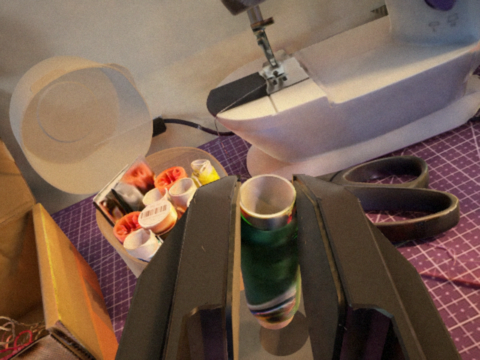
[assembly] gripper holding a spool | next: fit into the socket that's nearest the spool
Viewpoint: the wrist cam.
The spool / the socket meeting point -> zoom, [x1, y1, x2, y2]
[150, 90, 420, 360]
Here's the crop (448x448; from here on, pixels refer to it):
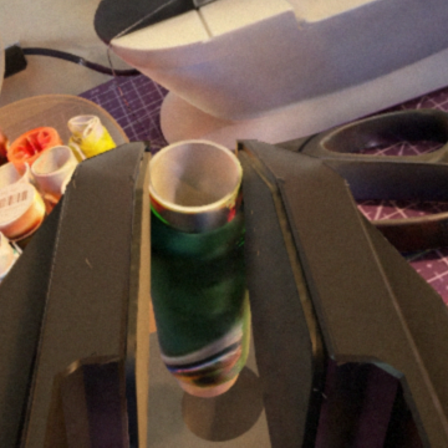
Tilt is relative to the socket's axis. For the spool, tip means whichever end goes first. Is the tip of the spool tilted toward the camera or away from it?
away
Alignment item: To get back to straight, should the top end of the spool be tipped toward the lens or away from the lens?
The top end should be tipped 14° away from the lens.
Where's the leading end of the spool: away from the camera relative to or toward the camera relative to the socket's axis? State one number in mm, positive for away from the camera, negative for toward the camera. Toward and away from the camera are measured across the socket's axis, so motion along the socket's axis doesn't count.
-2
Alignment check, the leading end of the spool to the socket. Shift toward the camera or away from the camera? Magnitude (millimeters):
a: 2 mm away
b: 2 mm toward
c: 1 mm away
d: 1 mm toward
a
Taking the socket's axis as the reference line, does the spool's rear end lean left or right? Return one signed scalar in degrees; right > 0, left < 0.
11
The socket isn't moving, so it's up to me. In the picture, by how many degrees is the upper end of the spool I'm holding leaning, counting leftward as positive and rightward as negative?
-11°
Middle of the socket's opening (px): (222, 400)
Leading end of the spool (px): (205, 364)
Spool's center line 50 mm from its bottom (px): (195, 201)
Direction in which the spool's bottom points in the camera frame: [0.09, 0.69, 0.72]
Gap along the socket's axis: 16 mm
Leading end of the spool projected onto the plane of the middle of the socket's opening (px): (227, 408)
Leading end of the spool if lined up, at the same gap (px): (199, 356)
